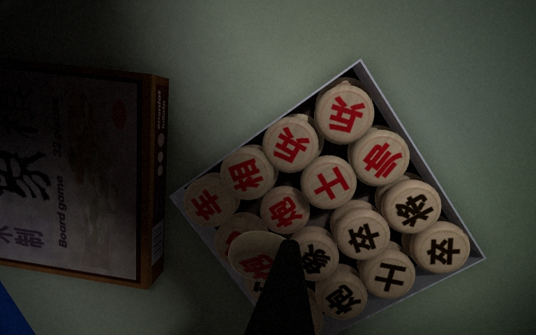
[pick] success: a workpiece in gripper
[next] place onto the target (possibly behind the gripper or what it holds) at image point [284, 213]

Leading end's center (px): [265, 248]
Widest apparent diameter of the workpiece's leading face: 66 px
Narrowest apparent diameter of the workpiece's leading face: 37 px
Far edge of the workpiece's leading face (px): [264, 266]
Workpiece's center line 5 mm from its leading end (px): [263, 260]
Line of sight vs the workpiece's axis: 58°
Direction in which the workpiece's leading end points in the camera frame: [0.17, -0.63, 0.76]
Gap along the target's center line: 39.0 mm
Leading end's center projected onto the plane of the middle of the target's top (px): [273, 211]

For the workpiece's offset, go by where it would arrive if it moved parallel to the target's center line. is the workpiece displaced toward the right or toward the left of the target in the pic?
toward the left

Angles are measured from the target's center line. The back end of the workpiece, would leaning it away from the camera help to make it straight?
No

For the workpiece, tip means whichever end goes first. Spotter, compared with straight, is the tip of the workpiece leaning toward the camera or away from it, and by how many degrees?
Toward the camera, 28°
